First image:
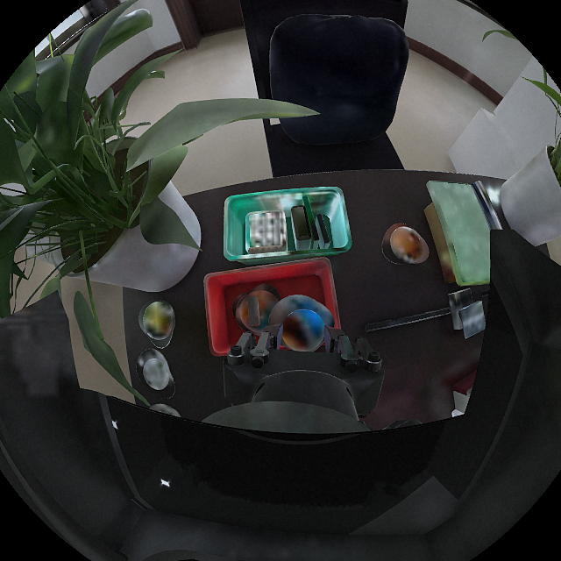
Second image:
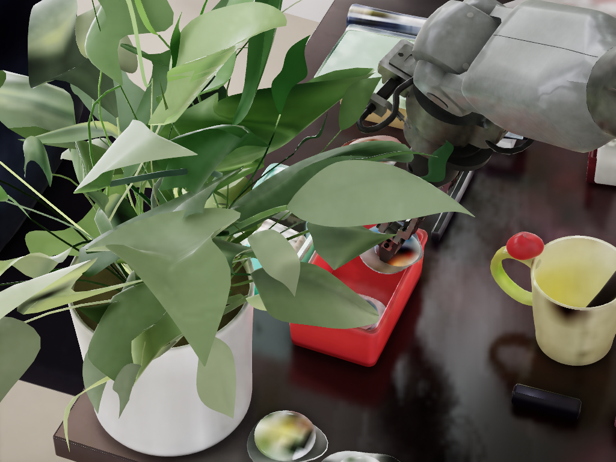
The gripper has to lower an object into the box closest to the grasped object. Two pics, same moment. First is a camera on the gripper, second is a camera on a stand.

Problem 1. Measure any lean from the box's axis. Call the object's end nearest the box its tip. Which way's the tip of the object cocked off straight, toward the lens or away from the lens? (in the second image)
Away
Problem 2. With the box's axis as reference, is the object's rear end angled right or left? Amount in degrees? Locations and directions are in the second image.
Right, 6°
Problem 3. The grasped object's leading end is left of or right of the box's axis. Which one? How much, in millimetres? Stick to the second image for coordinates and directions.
Right, 31.6 mm
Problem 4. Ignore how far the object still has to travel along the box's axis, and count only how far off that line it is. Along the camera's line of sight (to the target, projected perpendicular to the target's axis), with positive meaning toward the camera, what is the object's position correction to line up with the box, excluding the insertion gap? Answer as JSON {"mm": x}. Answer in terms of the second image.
{"mm": 22.0}
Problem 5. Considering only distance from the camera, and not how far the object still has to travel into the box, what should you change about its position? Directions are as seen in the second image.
Move it closer to the camera
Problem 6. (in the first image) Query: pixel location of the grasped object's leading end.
[301, 323]
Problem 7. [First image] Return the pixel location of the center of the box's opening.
[269, 307]
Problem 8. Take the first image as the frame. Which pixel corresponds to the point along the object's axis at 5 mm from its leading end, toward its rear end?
[301, 324]
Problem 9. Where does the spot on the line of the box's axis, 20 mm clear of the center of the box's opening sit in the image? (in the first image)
[266, 306]
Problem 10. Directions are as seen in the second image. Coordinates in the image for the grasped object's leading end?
[390, 247]
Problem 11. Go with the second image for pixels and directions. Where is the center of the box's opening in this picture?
[357, 268]
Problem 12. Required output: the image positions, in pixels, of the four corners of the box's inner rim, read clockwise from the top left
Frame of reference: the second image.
[342, 208], [425, 232], [373, 331], [287, 305]
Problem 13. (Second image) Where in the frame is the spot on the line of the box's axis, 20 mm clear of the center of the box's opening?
[357, 253]
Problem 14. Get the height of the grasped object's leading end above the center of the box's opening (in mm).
6.9 mm
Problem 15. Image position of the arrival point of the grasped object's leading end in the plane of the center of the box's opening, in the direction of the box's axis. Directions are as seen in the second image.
[390, 252]
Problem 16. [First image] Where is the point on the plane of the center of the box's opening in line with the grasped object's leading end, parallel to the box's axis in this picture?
[301, 323]
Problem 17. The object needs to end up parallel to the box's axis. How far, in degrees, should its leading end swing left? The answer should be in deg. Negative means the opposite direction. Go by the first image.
+1
